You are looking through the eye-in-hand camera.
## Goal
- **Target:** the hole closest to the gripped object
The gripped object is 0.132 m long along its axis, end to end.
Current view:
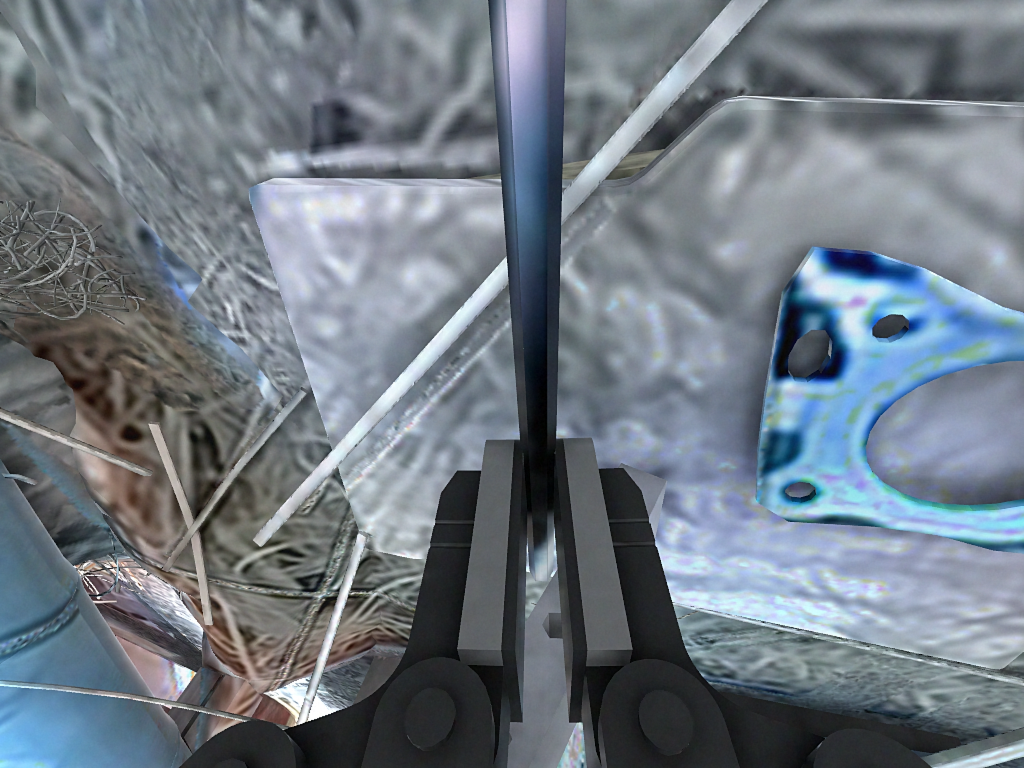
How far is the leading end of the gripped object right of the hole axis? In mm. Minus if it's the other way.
-3.5
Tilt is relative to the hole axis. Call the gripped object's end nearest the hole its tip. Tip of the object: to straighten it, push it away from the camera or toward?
Toward
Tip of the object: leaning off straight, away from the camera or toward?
Away
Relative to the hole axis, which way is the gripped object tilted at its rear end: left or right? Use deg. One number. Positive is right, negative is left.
1
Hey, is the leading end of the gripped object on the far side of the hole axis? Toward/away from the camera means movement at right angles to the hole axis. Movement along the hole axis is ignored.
Yes
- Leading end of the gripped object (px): x=541, y=570
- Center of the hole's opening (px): x=556, y=625
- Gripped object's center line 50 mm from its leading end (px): x=538, y=458
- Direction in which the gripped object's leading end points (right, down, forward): [0.06, 0.69, 0.73]
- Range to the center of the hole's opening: 13.4 cm
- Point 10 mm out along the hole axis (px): x=556, y=605
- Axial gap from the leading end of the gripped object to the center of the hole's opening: 12.9 mm
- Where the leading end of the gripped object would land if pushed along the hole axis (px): x=542, y=597
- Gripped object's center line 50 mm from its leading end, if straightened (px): x=535, y=422
